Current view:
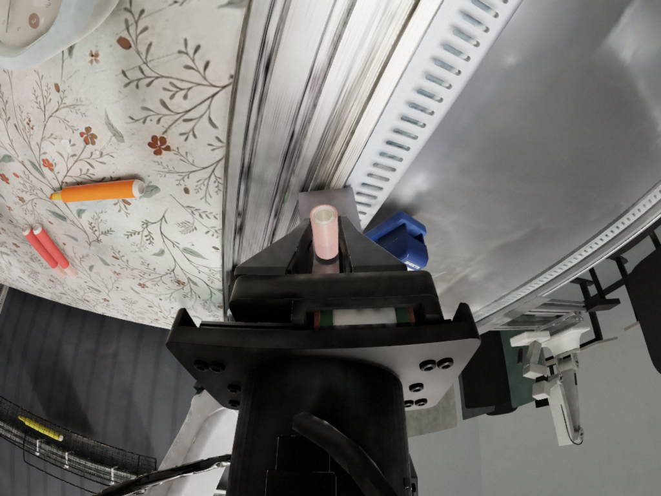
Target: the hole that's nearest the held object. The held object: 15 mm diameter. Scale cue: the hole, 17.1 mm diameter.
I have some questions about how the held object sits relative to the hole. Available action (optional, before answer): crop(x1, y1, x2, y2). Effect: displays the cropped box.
crop(260, 180, 360, 280)
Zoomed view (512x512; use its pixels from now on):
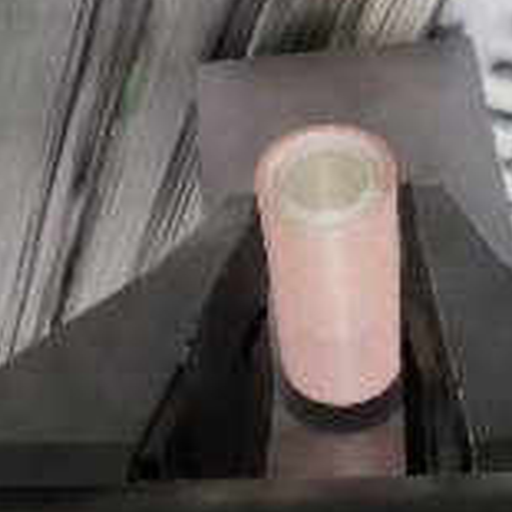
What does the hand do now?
It's lined up and straight, so push it straight in.
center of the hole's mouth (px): (342, 375)
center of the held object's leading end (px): (342, 353)
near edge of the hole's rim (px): (346, 434)
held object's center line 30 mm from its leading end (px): (328, 204)
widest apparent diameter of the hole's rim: 135 px
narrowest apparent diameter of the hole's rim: 115 px
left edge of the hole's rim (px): (274, 379)
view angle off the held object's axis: 32°
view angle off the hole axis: 31°
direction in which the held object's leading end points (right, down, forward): [0.04, 0.53, 0.85]
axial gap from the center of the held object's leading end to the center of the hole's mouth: 4.9 mm
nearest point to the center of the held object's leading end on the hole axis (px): (341, 354)
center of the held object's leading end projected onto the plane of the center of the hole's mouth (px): (343, 373)
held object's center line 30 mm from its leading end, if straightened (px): (333, 204)
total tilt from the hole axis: 1°
